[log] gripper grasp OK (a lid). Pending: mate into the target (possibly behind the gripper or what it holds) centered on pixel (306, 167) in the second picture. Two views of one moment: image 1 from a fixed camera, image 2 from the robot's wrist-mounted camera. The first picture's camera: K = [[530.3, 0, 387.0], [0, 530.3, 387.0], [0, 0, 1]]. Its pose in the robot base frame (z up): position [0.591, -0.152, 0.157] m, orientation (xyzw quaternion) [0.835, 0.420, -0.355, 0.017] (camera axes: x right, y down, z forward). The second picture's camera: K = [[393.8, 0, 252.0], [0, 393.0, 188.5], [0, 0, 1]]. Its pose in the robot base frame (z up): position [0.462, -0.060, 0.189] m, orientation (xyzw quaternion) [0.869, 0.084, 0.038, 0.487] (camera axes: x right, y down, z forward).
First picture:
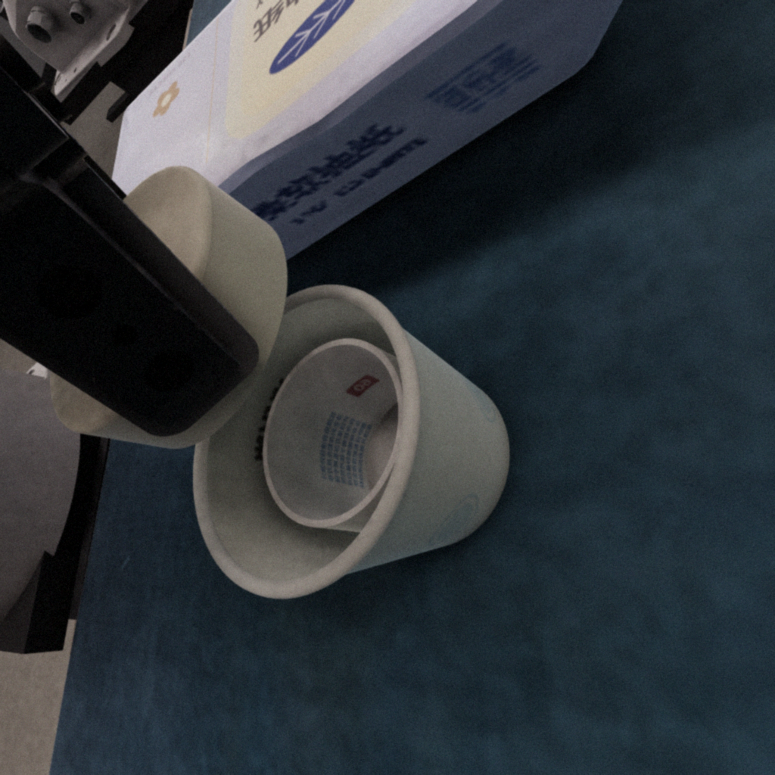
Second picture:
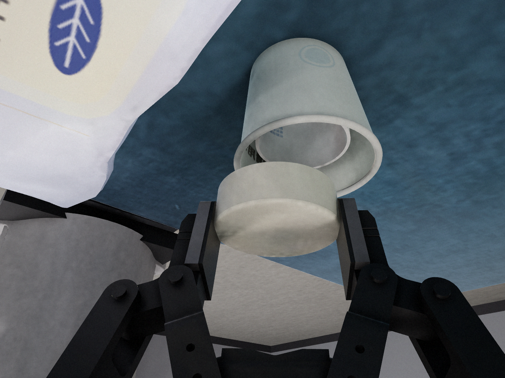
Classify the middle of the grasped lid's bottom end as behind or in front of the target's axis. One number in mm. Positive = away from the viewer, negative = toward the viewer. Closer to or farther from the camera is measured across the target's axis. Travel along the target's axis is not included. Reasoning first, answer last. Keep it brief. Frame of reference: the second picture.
The second picture: leading end at [276, 195], target at [306, 167]
The first picture: leading end at [204, 328], target at [284, 429]
Let g be the gap along the axis, d the offset away from the second picture's camera, and s the offset to the right in the second picture
s ≈ -14.9 mm
In the second picture it looks 11.5 mm out along the axis: 0.82 g + 0.56 d + 0.03 s = 11.5
In the first picture it looks -16.1 mm across the axis (down is positive): 0.92 d + 0.4 s = -16.1
Solving: g = 22.1 mm, d = -11.0 mm
=> -11.0
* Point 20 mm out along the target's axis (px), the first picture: [211, 408]
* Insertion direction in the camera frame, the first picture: [0.61, 0.27, 0.75]
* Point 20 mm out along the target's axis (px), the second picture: [309, 202]
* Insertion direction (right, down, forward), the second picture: [0.02, -0.85, 0.52]
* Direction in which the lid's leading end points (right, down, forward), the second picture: [0.03, -0.85, 0.53]
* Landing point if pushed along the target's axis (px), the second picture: [275, 156]
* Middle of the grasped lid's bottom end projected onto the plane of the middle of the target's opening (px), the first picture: [280, 360]

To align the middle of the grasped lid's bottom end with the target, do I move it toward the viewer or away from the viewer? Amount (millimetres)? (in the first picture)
Toward, 10.5 mm

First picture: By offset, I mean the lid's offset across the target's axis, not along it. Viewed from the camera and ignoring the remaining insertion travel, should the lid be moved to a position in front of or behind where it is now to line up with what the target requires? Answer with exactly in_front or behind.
in_front

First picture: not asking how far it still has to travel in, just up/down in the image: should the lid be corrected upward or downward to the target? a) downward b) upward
a

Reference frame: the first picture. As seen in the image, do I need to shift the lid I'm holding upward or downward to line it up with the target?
downward
